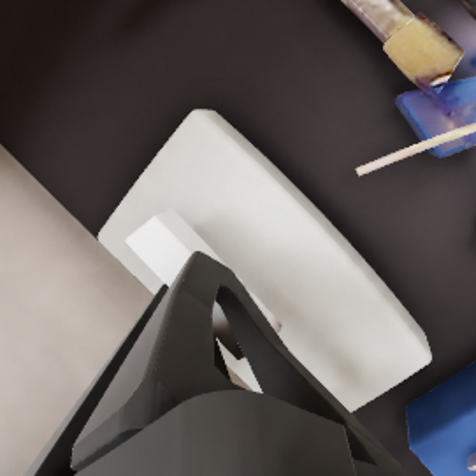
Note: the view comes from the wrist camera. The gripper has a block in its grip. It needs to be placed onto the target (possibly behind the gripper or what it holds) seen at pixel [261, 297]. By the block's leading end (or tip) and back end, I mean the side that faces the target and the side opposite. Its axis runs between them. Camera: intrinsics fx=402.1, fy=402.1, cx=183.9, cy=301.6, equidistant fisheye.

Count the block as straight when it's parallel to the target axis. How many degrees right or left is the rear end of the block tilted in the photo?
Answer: 3° left.
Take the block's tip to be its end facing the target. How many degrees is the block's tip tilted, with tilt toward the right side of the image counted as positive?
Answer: 3°
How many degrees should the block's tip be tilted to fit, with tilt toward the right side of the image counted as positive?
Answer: -3°
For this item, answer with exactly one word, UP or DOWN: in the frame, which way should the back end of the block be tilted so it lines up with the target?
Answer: DOWN
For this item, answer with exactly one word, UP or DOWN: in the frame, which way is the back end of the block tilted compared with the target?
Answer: UP
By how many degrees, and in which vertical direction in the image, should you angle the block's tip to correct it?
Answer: 3° up
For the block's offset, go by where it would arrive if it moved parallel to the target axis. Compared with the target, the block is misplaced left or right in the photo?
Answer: Left
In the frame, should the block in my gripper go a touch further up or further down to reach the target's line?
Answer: down
